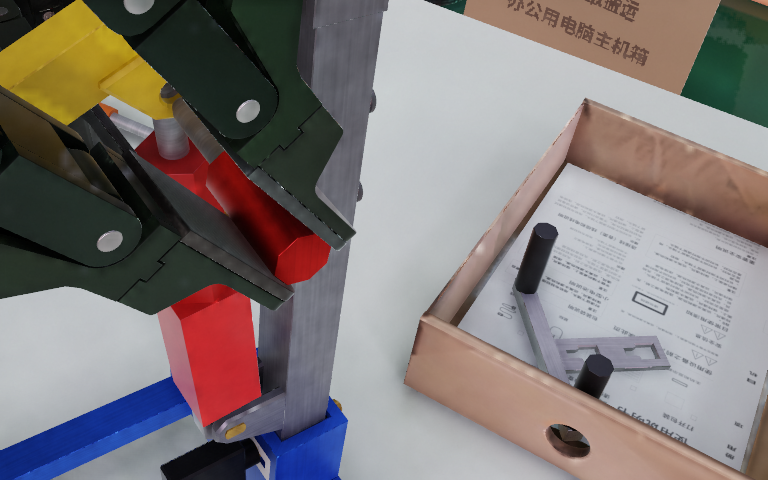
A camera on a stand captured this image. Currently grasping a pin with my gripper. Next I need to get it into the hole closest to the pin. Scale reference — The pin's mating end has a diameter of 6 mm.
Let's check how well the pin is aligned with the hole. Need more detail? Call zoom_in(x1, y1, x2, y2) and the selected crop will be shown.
zoom_in(130, 30, 280, 180)
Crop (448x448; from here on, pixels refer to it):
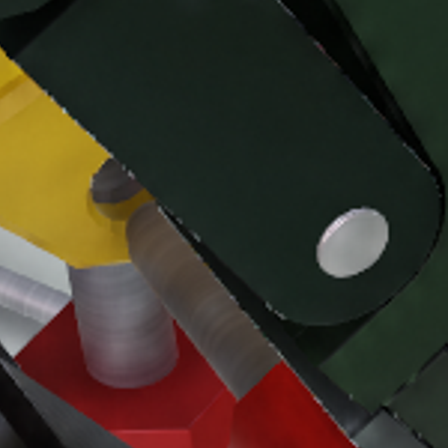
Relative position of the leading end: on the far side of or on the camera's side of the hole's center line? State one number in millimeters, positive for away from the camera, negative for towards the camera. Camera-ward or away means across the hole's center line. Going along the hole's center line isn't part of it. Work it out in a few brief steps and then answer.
Leading end at [152, 225], hole at [133, 187]
Gap along the axis ≈ 2.3 mm
Pushed straight in, it lands at [138, 209]
Its miss has a component of 20.4 px away from the camera
Scale that way ≈ 9.97 px/mm
Offset = 20.4 / 9.97 = 2.0 mm
Answer: 2.0
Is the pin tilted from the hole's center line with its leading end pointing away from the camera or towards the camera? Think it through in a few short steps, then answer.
Leading end at [152, 225]
20 mm back along its center line: [269, 372]
If it were straight, that would be at [279, 380]
The difference has a component of 12.8 px towards the camera
At about 9.53 px/mm, that's 12.8 / 9.53 = 1.3 mm
Its rear end leans asin(1.3 / 20) = 4° that way, so its leading end points away from the camera
Answer: Away
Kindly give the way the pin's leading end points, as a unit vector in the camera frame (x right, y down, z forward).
[-0.55, -0.61, 0.57]
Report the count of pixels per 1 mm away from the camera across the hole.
10.1
